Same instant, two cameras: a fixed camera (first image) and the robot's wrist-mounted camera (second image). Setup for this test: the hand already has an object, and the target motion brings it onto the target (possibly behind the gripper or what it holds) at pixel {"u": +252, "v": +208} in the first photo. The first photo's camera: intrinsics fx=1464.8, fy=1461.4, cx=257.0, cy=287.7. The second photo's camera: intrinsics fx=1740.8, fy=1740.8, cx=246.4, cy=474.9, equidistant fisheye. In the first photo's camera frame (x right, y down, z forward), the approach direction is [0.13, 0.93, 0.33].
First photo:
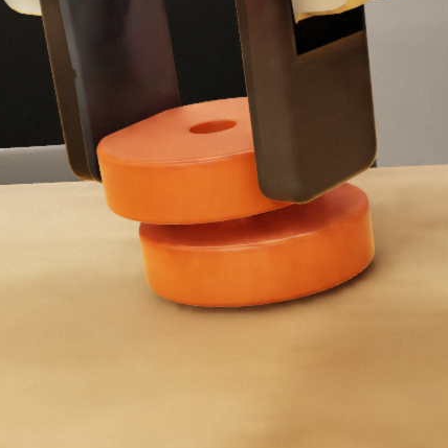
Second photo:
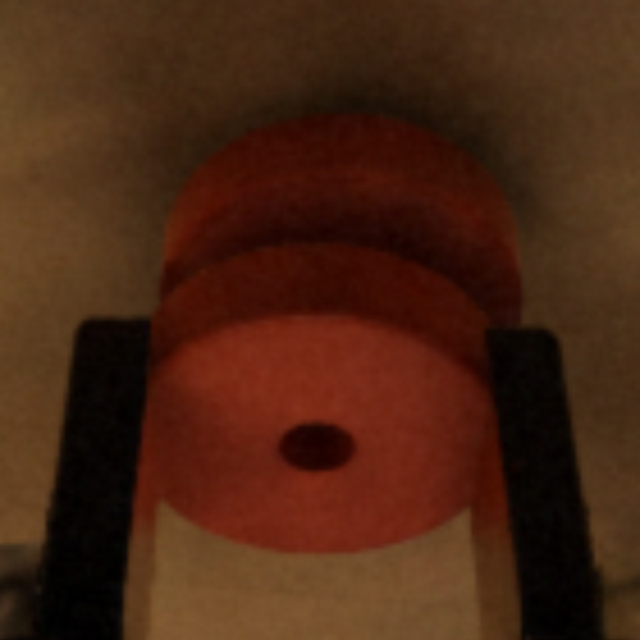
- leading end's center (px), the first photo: (223, 188)
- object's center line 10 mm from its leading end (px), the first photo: (214, 127)
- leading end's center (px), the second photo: (318, 369)
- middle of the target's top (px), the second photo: (341, 312)
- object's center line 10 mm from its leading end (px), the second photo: (317, 445)
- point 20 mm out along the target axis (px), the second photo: (341, 464)
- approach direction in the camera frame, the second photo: [0.03, -0.77, 0.64]
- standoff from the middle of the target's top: 4 mm
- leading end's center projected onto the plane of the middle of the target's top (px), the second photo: (318, 338)
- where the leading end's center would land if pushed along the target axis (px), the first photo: (227, 215)
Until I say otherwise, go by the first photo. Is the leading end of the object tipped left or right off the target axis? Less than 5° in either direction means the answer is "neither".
neither
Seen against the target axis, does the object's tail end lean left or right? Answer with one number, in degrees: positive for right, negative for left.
-1
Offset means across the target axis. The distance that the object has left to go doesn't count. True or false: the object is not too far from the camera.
True
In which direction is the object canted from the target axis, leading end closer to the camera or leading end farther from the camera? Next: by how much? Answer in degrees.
farther, 1°
